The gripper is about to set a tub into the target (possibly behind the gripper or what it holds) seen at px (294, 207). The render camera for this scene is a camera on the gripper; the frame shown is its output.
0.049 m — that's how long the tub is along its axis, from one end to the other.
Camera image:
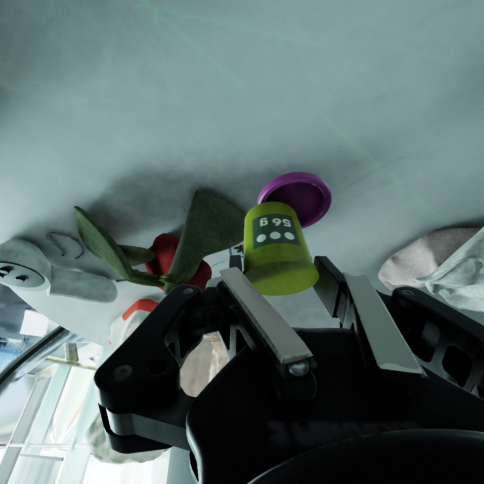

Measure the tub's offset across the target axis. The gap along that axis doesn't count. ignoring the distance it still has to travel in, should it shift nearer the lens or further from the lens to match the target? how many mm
nearer the lens, 5.3 mm
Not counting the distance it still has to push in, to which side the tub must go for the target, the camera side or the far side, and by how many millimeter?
To the camera side, 5.3 mm.
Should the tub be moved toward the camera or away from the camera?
toward the camera
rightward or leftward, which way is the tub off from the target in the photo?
leftward
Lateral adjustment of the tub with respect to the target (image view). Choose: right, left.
Right
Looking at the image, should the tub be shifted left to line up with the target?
No
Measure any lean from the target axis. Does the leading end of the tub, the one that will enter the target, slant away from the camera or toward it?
toward
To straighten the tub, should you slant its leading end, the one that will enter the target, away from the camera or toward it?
away
